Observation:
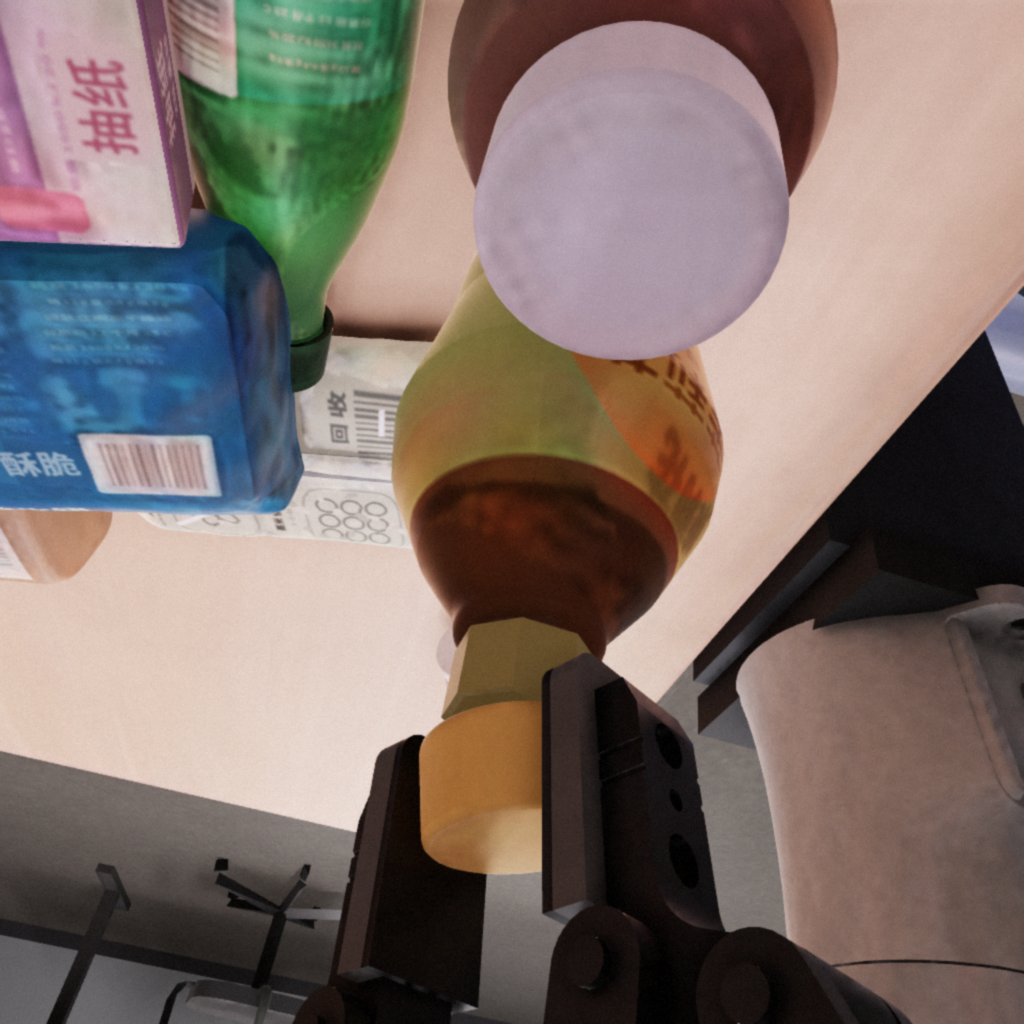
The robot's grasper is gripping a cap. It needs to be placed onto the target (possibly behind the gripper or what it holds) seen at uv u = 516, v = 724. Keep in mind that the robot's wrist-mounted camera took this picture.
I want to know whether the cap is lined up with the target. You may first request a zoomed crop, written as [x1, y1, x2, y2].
[420, 620, 690, 890]
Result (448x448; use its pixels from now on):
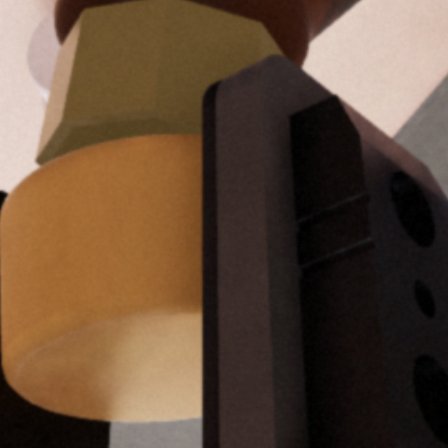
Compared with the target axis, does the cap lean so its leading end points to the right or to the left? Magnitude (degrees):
12° left
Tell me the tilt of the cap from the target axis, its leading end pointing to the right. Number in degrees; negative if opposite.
-12
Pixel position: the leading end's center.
(156,204)
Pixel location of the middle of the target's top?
(160,174)
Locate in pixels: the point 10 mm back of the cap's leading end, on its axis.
(163,304)
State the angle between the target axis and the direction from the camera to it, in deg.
64
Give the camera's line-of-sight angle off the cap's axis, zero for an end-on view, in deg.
65
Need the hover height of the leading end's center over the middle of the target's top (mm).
3.4
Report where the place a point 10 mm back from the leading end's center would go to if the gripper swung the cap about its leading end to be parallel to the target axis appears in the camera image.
(142,303)
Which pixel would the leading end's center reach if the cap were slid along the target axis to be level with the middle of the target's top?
(160,172)
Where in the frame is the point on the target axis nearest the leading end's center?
(155,206)
